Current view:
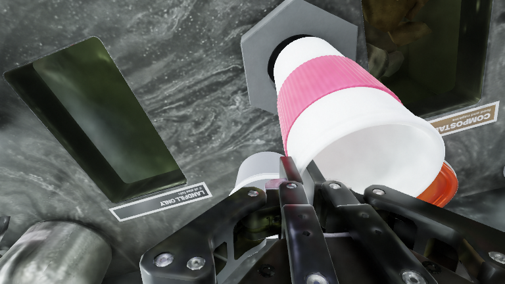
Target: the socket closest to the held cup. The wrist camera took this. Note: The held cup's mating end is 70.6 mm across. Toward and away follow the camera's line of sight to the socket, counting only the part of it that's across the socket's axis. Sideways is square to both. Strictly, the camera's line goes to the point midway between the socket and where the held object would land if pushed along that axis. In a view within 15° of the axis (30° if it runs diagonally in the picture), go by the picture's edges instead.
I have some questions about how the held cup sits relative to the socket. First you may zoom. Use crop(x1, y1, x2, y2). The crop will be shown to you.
crop(170, 0, 420, 250)
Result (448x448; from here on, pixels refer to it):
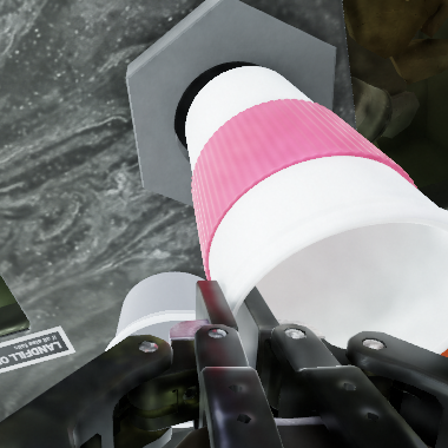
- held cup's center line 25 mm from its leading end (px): (251, 141)
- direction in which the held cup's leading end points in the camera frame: [-0.08, -0.63, 0.77]
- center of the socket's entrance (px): (232, 123)
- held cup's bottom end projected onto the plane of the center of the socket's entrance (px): (238, 118)
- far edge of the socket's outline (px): (258, 168)
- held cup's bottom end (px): (241, 123)
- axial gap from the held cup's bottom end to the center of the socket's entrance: 0.9 cm
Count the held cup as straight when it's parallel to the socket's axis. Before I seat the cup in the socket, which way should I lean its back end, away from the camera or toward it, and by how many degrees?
Toward the camera, by 9 degrees.
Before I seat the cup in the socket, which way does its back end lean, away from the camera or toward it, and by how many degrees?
Away from the camera, by 9 degrees.
